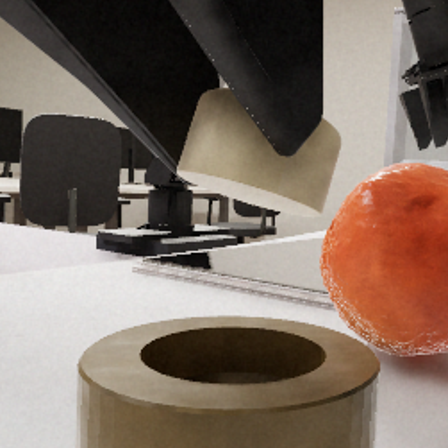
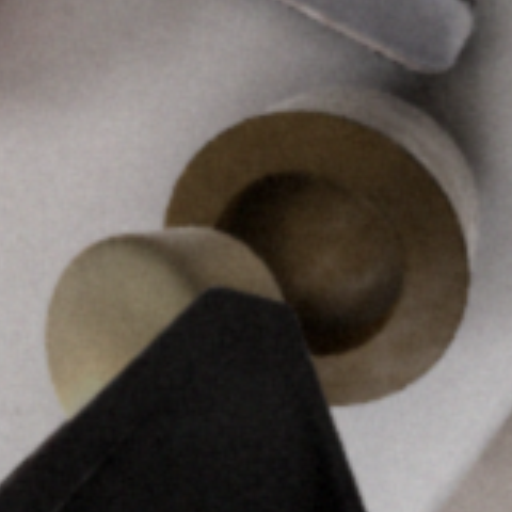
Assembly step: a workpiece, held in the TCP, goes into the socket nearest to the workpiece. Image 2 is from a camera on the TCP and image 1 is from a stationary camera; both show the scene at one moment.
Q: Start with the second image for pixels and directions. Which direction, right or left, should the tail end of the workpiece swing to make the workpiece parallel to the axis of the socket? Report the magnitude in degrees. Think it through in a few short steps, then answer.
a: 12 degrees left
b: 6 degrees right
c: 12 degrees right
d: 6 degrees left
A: Leading end at (199, 329)
10 mm back along its center line: (157, 344)
If it were straight, that would be at (169, 361)
The difference has a component of 13.8 px left
At about 6.96 px/mm, that's 13.8 / 6.96 = 2.0 mm
Its tail end leans asin(2.0 / 10) = 12° that way, so its leading end points right
=> c
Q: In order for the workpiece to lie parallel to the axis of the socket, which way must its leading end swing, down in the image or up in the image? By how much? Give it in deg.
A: Up, 12 degrees
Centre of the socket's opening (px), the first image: (235, 351)
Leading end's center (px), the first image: (249, 195)
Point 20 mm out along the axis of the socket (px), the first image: (240, 247)
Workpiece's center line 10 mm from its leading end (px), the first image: (263, 148)
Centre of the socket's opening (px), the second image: (301, 266)
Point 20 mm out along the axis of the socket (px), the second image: (266, 311)
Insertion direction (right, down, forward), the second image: [0.40, -0.25, 0.88]
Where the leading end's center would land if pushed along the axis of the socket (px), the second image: (263, 261)
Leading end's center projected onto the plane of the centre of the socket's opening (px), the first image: (242, 340)
